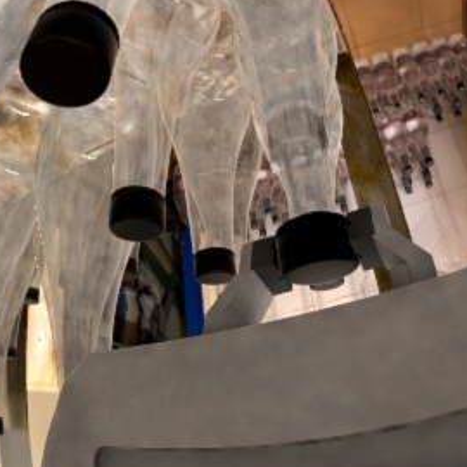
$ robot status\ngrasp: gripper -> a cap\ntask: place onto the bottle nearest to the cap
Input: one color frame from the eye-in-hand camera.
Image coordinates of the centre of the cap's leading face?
(313, 230)

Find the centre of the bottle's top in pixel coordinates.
(299, 152)

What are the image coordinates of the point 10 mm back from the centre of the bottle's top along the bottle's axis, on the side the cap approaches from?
(302, 174)

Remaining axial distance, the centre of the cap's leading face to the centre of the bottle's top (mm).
28.3 mm

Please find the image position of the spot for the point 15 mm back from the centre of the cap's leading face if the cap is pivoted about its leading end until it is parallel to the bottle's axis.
(320, 266)

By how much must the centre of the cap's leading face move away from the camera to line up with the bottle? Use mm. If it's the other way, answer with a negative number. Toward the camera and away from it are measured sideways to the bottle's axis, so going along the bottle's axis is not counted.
-11.9
